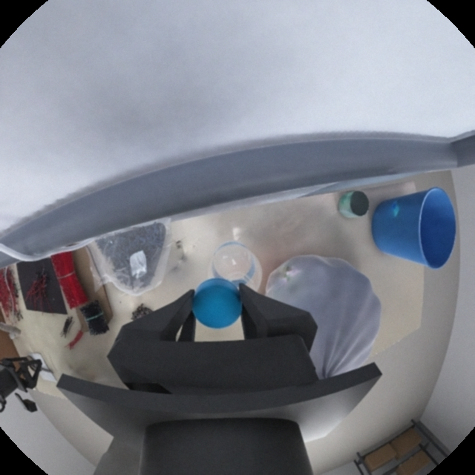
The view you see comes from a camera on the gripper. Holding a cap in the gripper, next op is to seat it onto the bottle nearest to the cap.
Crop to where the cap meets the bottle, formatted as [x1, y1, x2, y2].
[160, 230, 290, 360]
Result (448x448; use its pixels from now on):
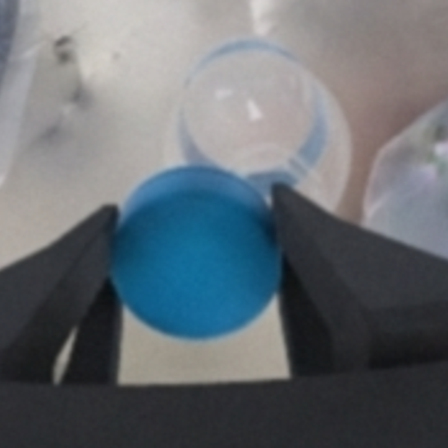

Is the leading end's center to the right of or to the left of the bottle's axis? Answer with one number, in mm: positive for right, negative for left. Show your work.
Leading end at (197, 239), bottle at (270, 215)
Gap along the axis ≈ 33.5 mm
Pushed straight on, it lands at (202, 192)
Its miss has a component of 66.9 px left
Scale that way ≈ 4.04 px/mm
Offset = 66.9 / 4.04 = 16.6 mm
So: -16.6

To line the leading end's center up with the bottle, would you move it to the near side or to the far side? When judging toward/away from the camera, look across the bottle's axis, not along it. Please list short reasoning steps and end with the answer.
Leading end at (197, 239), bottle at (270, 215)
Gap along the axis ≈ 33.5 mm
Pushed straight on, it lands at (202, 192)
Its miss has a component of 26.6 px to the near side
Scale that way ≈ 3.81 px/mm
Offset = 26.6 / 3.81 = 7.0 mm
So: far side
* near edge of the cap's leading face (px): (191, 164)
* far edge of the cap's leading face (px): (202, 307)
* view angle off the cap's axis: 26 degrees
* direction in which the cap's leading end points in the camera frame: [-0.06, -0.16, 0.99]
